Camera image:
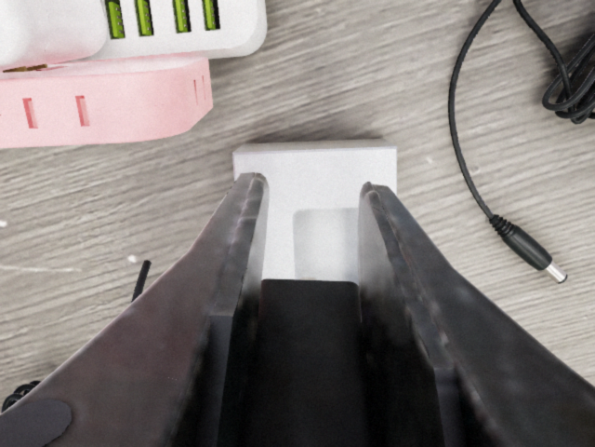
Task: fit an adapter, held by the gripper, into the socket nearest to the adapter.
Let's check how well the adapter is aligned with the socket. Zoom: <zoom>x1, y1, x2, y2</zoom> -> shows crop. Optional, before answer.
<zoom>140, 97, 490, 447</zoom>
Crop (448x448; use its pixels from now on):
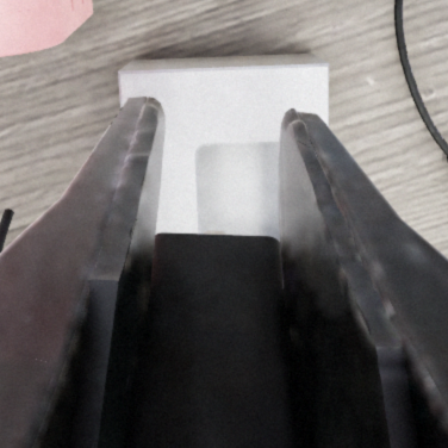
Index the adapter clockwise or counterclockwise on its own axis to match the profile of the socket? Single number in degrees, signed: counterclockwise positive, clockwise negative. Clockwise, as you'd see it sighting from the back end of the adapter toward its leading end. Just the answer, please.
4
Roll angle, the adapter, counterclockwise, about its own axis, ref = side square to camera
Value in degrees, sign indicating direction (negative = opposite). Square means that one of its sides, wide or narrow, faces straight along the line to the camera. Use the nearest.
0
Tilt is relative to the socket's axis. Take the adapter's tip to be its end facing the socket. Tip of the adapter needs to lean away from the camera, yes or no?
Yes
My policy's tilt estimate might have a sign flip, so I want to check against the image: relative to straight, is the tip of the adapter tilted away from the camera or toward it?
The tip is tilted toward the camera.
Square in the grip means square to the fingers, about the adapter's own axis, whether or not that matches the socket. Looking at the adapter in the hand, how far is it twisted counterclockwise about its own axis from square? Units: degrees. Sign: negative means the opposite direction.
1
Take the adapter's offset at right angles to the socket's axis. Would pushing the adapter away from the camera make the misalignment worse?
No
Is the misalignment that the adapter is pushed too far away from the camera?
No
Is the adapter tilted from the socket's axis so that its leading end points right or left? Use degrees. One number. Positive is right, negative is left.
1
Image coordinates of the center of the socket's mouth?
[250, 209]
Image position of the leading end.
[214, 256]
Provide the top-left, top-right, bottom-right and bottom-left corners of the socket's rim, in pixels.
[194, 144], [304, 140], [304, 272], [199, 275]
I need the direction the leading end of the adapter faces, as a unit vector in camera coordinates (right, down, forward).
[0.03, -0.46, 0.89]
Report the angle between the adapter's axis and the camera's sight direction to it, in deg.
36
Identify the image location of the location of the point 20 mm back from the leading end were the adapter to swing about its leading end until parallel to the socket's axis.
[213, 294]
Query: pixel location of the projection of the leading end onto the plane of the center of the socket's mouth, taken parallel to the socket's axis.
[215, 208]
